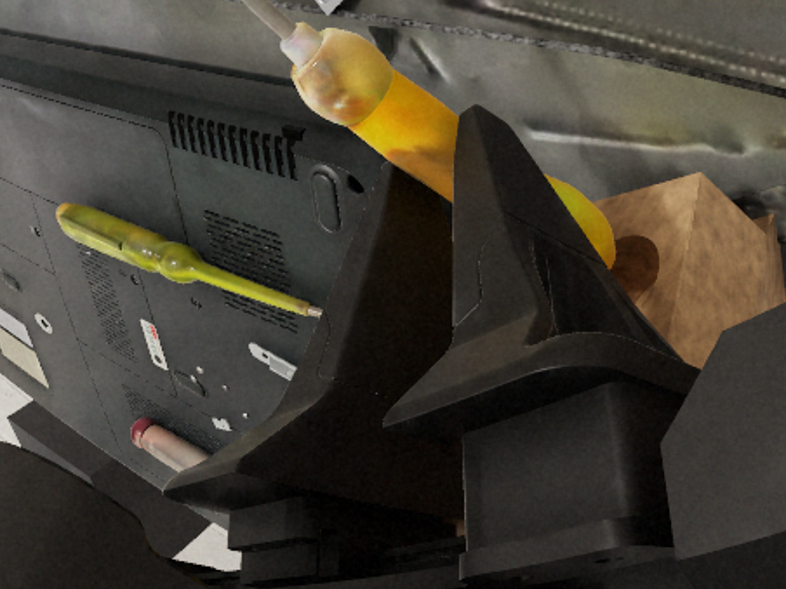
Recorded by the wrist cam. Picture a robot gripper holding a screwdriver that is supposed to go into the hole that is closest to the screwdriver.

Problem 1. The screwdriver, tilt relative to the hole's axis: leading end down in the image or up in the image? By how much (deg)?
1° down
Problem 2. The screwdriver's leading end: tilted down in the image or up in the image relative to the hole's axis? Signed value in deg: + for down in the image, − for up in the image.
1
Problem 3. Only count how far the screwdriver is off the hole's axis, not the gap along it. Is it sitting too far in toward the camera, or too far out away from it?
Too far out away from it
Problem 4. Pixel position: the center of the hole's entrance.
(616,279)
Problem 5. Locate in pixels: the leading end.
(595,263)
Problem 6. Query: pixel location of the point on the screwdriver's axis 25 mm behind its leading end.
(522,207)
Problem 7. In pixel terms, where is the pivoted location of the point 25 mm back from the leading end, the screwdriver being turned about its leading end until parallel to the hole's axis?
(521,209)
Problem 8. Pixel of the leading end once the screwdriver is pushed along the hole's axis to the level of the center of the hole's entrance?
(601,267)
